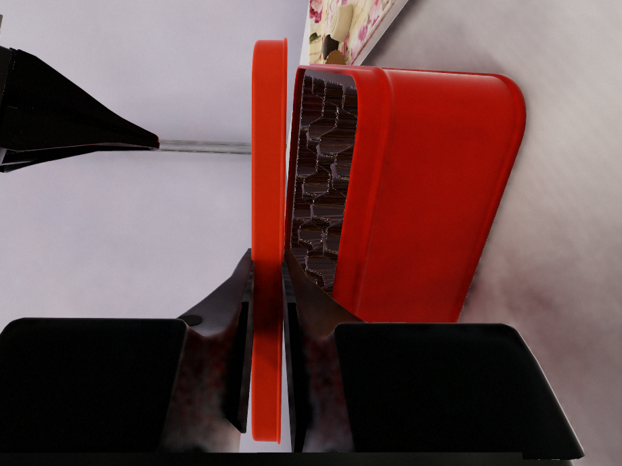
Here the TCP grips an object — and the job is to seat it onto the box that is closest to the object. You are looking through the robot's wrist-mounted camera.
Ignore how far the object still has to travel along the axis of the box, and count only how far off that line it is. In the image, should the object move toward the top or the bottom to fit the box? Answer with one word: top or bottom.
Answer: top
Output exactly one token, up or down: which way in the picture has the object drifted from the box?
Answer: down
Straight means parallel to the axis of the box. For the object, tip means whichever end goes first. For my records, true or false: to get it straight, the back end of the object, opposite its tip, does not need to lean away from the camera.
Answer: True
